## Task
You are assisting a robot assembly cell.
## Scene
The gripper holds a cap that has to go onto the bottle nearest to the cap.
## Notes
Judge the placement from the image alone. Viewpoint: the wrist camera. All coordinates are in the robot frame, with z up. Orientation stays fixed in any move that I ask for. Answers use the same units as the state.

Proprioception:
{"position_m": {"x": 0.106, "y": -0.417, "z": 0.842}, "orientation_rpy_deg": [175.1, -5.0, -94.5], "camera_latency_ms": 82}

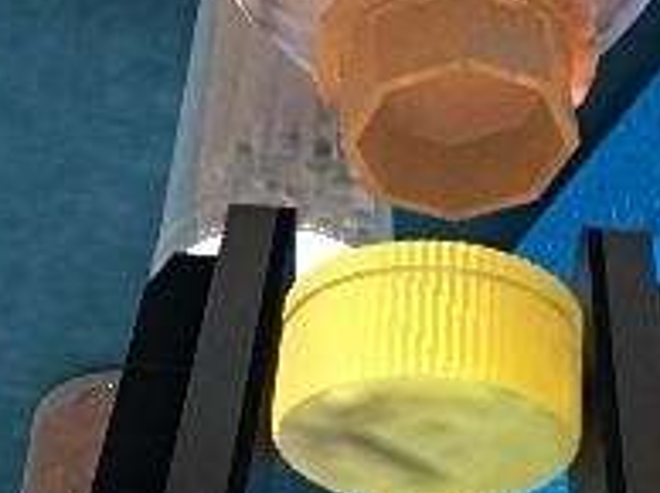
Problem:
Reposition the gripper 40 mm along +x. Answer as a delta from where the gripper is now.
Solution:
{"x": 0.040, "y": 0.000, "z": 0.000}
